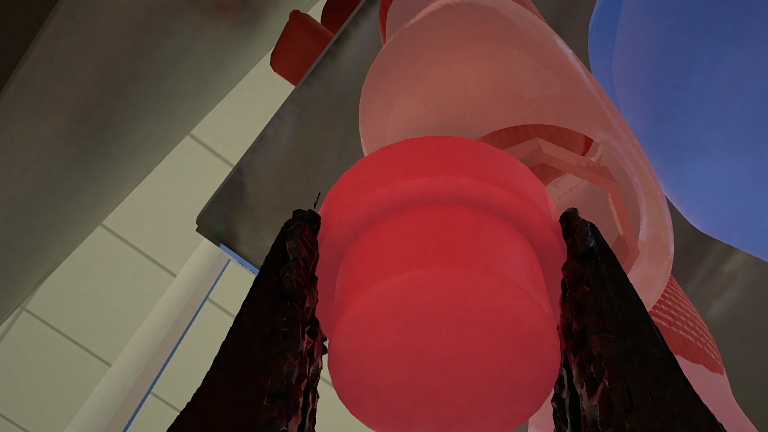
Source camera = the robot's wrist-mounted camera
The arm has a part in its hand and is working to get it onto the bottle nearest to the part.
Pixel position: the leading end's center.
(436, 250)

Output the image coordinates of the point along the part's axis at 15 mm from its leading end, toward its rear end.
(440, 309)

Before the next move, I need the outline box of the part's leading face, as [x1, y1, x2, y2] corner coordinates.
[313, 136, 561, 349]

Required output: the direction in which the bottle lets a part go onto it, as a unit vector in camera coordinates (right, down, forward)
[0.05, -0.37, 0.93]

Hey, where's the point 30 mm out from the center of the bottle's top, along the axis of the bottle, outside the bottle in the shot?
(565, 354)

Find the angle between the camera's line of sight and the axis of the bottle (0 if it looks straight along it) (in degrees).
25 degrees

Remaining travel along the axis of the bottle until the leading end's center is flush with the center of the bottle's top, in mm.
3.6 mm

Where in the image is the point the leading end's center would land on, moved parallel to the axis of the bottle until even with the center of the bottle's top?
(436, 240)

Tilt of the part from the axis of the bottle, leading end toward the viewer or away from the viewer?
Toward

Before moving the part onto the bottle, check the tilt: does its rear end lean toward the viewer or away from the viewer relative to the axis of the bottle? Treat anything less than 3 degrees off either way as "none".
Away

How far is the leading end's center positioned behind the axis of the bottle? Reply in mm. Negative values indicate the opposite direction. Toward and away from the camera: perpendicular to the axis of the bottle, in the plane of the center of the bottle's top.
-3.9

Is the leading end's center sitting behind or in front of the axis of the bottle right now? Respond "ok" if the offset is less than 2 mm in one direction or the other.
In front
